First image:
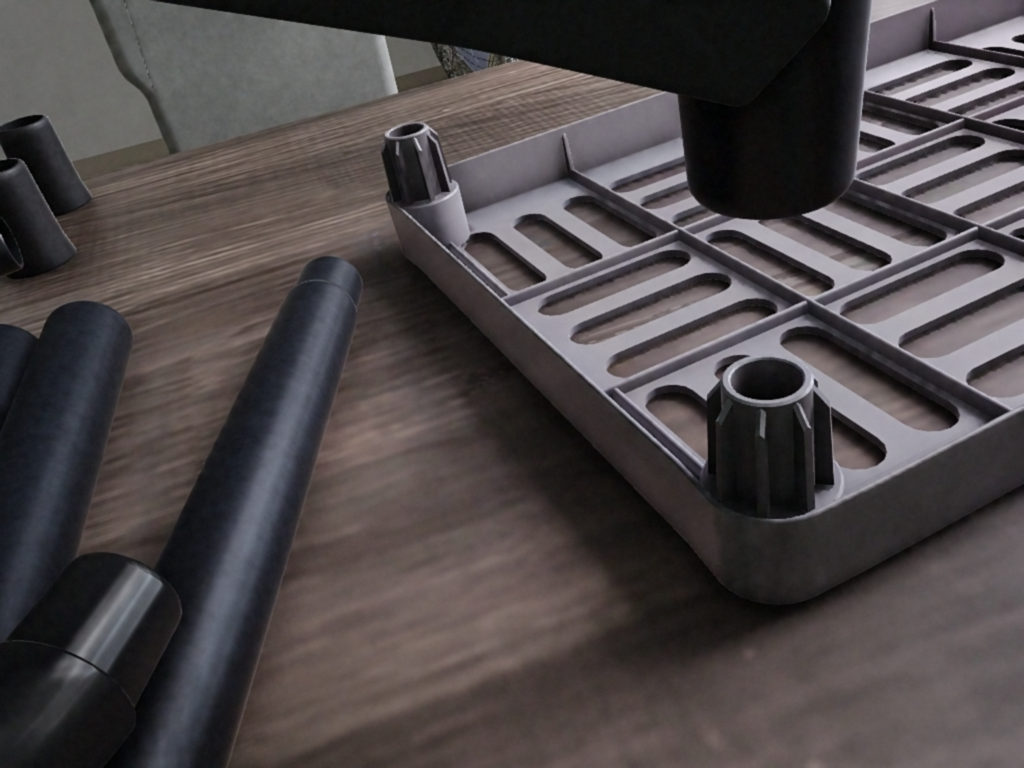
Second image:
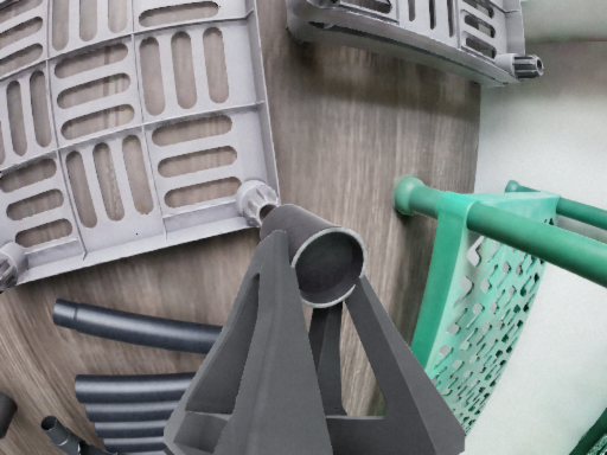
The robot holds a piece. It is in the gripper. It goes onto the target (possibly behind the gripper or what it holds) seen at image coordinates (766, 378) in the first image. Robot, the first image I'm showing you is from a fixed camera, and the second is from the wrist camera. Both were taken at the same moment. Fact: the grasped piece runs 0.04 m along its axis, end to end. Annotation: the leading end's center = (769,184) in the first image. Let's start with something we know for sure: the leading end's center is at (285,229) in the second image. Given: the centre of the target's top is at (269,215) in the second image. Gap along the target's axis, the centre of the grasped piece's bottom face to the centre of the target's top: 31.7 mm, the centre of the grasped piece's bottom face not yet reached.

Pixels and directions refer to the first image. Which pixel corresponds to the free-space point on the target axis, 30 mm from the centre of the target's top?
(763,203)

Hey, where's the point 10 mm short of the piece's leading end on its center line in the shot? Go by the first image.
(768,116)

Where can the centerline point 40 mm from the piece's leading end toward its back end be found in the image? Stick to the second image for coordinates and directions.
(331,270)

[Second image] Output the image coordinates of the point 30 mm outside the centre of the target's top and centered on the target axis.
(288,232)

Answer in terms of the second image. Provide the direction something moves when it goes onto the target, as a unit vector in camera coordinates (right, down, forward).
[-0.36, -0.29, 0.89]

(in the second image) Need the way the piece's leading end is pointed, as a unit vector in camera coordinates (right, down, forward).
[-0.41, -0.31, 0.86]

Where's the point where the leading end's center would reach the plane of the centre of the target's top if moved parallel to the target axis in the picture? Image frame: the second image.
(266,211)

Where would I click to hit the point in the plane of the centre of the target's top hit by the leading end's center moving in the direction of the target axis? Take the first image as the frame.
(772,368)

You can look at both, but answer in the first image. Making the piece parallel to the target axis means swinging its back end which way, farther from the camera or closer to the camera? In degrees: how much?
farther, 3°

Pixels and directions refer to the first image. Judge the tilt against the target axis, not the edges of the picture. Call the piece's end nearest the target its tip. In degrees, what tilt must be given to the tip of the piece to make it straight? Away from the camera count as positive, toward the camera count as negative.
-3°

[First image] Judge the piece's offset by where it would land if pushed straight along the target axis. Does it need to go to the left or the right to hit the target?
left

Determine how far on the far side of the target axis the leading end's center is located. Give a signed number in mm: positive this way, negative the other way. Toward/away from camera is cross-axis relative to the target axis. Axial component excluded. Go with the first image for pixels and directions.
2.6

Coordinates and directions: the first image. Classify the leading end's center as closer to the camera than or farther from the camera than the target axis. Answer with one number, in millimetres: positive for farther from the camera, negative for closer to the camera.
2.6
